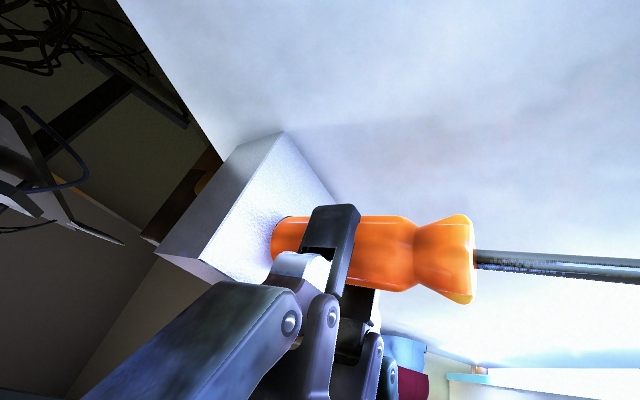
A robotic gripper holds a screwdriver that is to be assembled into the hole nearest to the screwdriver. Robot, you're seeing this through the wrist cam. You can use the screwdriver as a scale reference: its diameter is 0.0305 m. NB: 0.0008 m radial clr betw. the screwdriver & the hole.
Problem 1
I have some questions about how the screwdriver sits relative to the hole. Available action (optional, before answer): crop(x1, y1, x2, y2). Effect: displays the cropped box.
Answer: crop(150, 20, 530, 400)
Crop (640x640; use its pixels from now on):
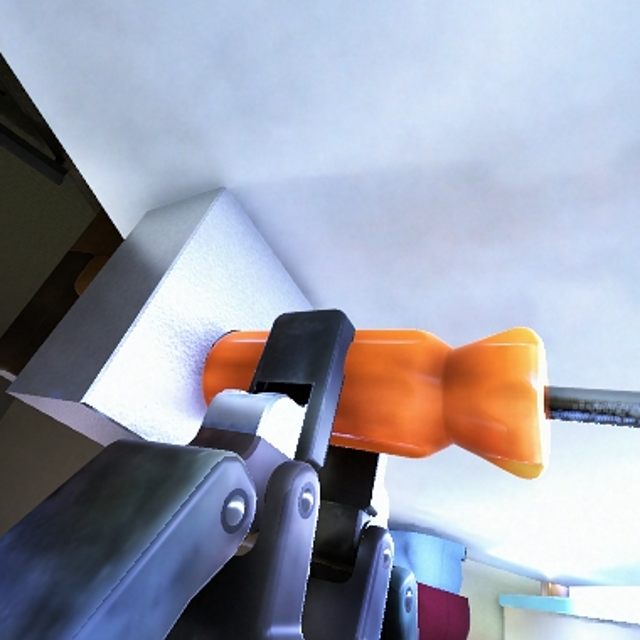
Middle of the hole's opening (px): (237, 376)
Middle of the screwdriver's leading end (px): (230, 377)
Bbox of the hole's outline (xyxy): [202, 329, 265, 424]
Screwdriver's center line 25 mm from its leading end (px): (293, 382)
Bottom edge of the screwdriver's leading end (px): (226, 421)
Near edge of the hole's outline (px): (202, 374)
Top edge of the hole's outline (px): (240, 330)
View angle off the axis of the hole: 47.9 degrees
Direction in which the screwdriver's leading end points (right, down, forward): [-0.81, 0.05, 0.58]
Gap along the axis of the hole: 3 mm
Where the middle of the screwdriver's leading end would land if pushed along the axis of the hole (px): (224, 377)

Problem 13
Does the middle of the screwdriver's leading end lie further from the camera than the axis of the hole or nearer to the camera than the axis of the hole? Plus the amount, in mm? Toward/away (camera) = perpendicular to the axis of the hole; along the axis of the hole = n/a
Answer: 6 mm nearer

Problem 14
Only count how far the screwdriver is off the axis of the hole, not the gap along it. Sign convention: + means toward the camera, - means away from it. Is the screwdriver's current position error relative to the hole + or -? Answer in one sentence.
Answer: The error is +.

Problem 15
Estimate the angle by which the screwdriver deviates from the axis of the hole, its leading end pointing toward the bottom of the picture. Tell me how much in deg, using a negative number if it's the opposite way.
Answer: -0.8

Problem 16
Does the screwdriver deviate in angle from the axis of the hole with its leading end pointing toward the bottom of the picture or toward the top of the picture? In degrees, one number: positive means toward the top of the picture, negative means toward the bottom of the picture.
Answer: 0.8

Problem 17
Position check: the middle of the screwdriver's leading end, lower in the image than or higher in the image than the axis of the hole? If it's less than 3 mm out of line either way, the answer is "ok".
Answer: ok
